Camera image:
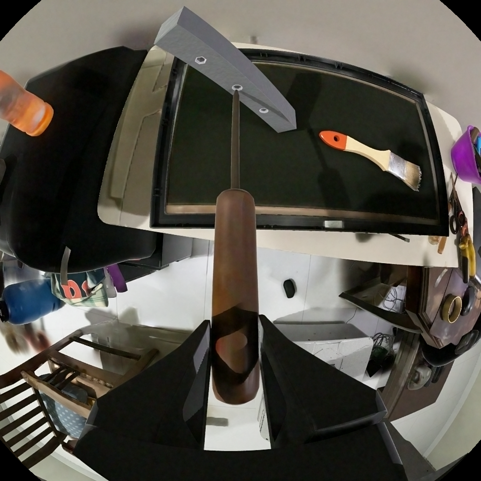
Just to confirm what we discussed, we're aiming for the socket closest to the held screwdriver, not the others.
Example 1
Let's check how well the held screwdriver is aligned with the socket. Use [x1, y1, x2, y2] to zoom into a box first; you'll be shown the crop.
[190, 30, 290, 130]
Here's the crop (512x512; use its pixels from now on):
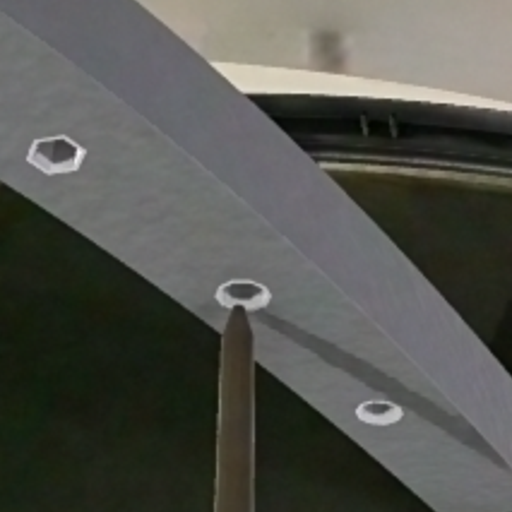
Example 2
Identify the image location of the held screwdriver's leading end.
(238, 309)
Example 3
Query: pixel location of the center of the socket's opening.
(243, 295)
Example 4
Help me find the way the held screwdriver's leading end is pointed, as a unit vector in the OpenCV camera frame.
[0.00, -0.97, 0.26]
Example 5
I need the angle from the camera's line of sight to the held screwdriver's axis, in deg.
35
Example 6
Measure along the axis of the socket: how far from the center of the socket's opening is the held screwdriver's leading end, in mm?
2.0 mm
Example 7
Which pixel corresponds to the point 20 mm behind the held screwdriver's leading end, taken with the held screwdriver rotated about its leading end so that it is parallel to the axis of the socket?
(234, 397)
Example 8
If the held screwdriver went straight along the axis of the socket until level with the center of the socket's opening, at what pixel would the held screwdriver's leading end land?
(238, 301)
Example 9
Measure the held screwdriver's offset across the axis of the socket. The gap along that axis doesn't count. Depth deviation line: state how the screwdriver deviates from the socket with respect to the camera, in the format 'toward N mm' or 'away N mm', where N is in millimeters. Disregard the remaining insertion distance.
away 1.5 mm
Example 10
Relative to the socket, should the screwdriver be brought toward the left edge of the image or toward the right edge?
It should be brought toward the right edge.
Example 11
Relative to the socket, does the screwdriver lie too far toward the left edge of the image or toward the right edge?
It lies too far toward the left edge.
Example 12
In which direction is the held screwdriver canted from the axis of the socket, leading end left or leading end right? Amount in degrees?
1° left
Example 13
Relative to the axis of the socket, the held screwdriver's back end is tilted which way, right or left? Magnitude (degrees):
1° right
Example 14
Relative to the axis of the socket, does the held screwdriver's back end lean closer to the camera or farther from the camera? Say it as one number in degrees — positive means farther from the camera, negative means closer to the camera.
-15
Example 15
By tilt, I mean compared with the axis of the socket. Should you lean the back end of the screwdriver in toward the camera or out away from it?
away
